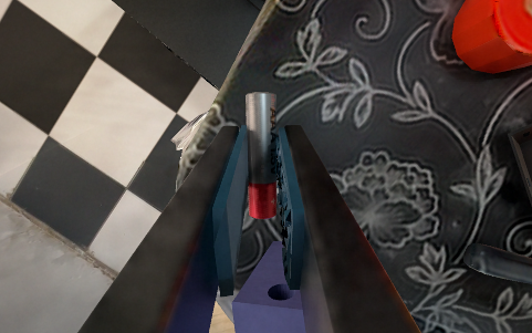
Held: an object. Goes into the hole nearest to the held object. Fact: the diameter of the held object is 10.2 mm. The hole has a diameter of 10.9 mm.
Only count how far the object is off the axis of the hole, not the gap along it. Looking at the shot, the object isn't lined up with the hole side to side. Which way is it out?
Left
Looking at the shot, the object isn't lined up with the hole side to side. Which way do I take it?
Right
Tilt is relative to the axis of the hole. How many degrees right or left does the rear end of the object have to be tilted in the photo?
4.6° left.
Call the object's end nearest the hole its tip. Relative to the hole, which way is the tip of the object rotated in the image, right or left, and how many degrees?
Left, 4.6 degrees
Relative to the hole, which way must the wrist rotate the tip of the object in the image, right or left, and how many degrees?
Right, 4.6 degrees
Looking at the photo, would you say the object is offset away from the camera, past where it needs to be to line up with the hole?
No
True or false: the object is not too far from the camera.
True
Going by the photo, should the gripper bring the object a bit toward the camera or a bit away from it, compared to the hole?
A bit away from the camera, 1.9 mm.
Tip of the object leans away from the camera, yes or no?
Yes
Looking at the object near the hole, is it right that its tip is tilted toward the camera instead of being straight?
No
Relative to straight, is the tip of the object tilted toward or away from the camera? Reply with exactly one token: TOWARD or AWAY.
AWAY
